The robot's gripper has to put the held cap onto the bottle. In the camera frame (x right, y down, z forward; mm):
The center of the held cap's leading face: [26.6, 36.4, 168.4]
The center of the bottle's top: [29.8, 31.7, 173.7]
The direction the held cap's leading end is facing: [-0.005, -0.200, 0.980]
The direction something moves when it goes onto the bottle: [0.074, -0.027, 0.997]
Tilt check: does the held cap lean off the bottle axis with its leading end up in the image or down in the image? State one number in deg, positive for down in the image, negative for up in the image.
-10.0
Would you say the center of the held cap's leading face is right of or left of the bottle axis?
left
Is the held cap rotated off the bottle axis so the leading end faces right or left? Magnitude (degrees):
left, 4.5°
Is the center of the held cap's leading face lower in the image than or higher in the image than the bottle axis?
lower
